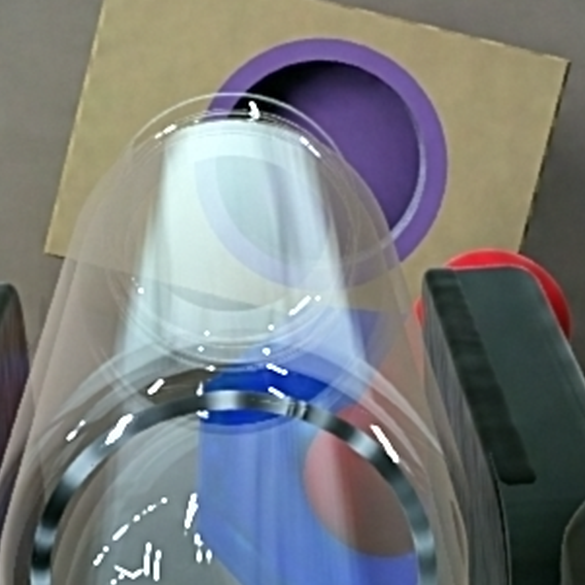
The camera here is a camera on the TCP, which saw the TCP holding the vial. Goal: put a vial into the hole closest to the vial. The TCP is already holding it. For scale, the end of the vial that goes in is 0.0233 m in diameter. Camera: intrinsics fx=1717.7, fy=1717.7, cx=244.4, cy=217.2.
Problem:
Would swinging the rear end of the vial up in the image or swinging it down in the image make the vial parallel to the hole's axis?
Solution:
Up
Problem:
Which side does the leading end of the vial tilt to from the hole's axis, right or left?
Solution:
Left
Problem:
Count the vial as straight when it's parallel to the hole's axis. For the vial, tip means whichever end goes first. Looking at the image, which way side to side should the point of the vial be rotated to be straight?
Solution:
Right
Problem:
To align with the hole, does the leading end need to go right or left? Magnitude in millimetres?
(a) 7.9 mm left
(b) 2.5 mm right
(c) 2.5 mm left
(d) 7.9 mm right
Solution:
d
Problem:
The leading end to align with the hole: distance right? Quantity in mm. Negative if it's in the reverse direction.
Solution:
+7.9
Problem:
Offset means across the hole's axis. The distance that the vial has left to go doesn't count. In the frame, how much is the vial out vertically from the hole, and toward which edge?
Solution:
2.0 mm, toward the bottom edge
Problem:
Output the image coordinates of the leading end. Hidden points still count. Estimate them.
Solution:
(231, 214)
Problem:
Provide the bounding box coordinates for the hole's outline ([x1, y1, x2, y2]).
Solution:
[215, 59, 425, 269]
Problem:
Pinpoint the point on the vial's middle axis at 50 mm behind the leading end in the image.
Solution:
(232, 428)
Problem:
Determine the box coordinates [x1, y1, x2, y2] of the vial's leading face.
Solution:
[103, 89, 358, 334]
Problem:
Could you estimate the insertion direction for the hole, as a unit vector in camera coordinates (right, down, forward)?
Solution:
[0.05, -0.07, 1.00]
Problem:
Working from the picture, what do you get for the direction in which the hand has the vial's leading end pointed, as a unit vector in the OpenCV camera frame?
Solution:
[-0.01, -0.27, 0.96]
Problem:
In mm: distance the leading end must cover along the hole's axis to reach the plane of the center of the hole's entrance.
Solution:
Can't tell exactly from nearly end-on: about 65 to 89 mm. A look from the side would help.
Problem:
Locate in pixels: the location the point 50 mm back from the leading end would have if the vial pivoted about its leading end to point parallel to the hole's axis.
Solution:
(186, 265)
